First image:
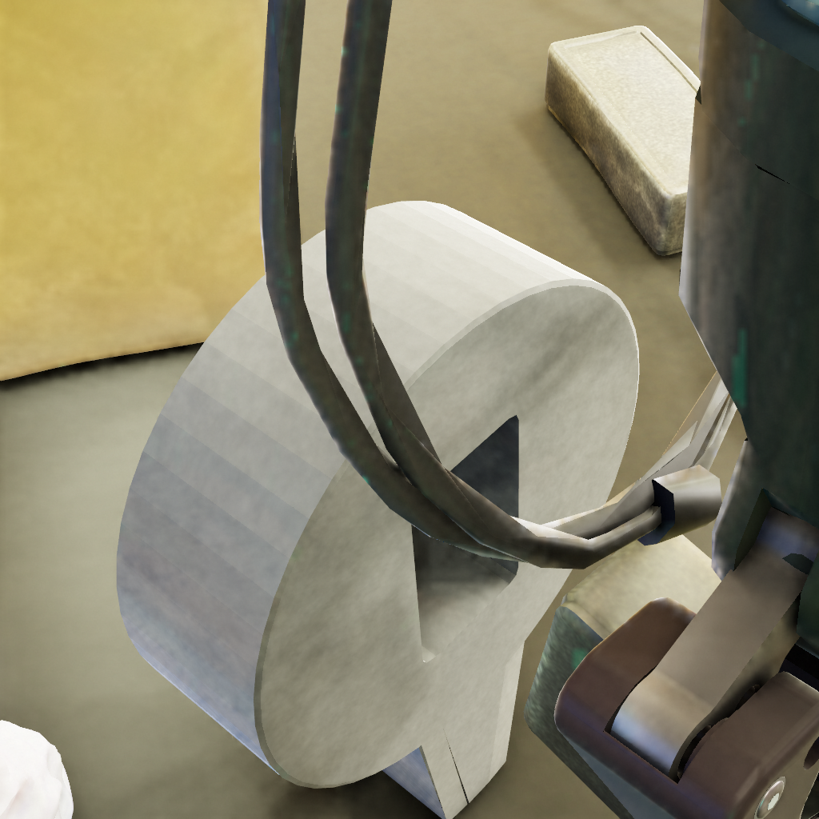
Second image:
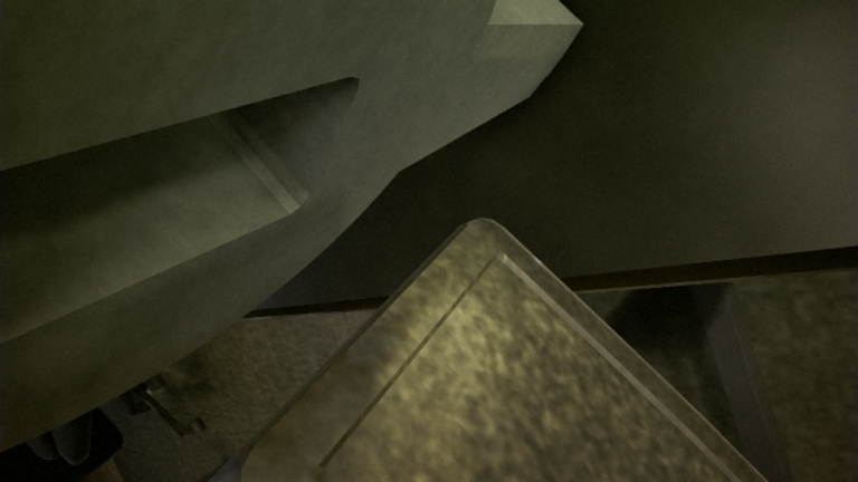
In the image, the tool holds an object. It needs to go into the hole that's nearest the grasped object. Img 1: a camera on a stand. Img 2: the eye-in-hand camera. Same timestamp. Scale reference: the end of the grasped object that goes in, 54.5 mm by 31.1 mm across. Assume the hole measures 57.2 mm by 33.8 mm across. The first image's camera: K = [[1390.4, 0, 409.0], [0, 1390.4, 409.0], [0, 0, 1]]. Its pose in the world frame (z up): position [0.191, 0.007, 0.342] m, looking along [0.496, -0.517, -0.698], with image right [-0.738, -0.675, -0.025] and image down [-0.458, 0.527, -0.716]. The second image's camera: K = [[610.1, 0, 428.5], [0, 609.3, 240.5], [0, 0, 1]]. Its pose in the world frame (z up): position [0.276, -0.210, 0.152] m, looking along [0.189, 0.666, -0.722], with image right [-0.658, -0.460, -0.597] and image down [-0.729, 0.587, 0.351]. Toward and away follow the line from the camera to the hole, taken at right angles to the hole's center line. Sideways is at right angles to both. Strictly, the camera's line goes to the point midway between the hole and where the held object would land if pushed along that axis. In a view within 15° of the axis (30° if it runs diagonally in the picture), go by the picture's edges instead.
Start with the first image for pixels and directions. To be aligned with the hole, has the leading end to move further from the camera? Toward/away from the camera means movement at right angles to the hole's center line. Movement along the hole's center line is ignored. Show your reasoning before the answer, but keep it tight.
The first image: leading end at (580, 618), hole at (469, 544)
The second image: leading end at (332, 350), hole at (179, 204)
Let g be the gap along the axis, d the offset away from the first image's camera, and s the offset downward in the first image
s ≈ 0.0 mm
In the first image it looks 27.8 mm out along the axis: 0.91 g + 0.42 d = 27.8
In the second image it looks 3.4 mm across the axis (right is positive): 1.0 d + 0.03 s = 3.4
Solving: g = 29.0 mm, d = 3.4 mm
Answer: No
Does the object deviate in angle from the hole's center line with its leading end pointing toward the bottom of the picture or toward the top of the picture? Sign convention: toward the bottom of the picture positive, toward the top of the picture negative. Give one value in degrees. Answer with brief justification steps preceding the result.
Leading end at (580, 618)
10 mm back along its center line: (616, 650)
If it were straight, that would be at (619, 644)
The difference has a component of 6.6 px toward the bottom of the picture
At about 4.88 px/mm, that's 6.6 / 4.88 = 1.4 mm
Its tail end leans asin(1.4 / 10) = 8° that way, so its leading end points toward the top of the picture
Answer: -8
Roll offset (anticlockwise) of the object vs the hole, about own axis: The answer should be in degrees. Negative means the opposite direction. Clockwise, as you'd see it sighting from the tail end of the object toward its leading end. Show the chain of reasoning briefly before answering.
Across its leading end, its midline runs from (532, 660) to (626, 579)
Matched to the hole, that would run from (531, 661) to (627, 578)
So it's rolled about 2° clockwise
Answer: -2
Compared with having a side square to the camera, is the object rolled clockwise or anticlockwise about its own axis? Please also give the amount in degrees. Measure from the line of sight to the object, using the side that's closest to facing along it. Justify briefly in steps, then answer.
Across its leading end, its midline runs from (532, 660) to (626, 579)
Square to the camera, that would run from (533, 672) to (627, 565)
So it's rolled about 30° clockwise
Answer: Clockwise, 30 degrees
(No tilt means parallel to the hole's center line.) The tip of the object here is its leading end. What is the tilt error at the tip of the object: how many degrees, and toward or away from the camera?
5° toward the camera
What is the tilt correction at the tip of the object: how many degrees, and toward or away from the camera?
5° away from the camera
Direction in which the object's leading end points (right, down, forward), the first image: [-0.69, -0.59, 0.42]
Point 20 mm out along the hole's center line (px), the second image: (268, 314)
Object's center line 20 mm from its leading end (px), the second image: (441, 462)
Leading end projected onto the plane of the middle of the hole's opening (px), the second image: (200, 190)
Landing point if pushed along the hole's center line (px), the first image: (474, 548)
